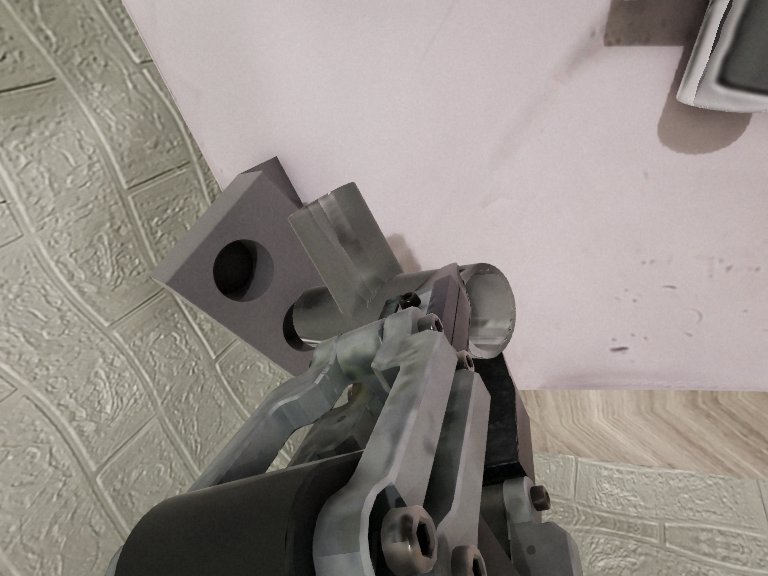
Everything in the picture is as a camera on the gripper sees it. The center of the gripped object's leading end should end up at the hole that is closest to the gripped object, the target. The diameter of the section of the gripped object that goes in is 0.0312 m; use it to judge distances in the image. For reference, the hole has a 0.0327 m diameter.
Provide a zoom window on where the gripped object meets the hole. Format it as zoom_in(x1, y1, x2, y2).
zoom_in(150, 180, 400, 430)
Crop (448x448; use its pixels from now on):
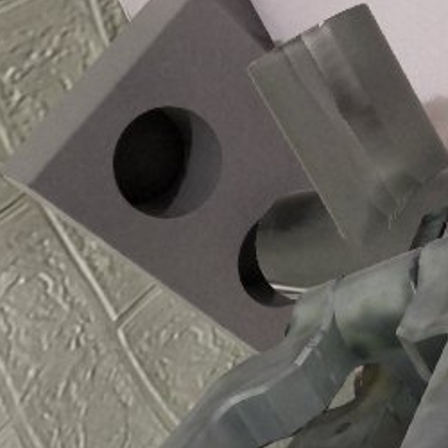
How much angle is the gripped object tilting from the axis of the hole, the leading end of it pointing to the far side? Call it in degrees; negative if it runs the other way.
5
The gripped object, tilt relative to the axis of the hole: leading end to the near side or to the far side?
Far side
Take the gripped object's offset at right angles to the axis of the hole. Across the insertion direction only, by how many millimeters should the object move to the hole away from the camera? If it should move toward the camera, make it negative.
+15.6 mm
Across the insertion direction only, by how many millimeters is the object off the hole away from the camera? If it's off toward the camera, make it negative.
-15.6 mm
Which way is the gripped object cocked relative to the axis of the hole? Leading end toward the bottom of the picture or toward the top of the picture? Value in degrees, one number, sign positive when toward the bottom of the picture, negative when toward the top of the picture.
10
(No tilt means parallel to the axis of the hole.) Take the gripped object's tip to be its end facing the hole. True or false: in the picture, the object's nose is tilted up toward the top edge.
False
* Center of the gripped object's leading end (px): (304, 244)
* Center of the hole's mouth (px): (283, 258)
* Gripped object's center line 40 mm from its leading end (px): (388, 241)
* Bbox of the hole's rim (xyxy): [237, 209, 325, 307]
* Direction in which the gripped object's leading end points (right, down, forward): [-0.62, 0.07, 0.78]
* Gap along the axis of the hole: 32.1 mm
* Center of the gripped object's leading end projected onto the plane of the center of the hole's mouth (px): (250, 226)
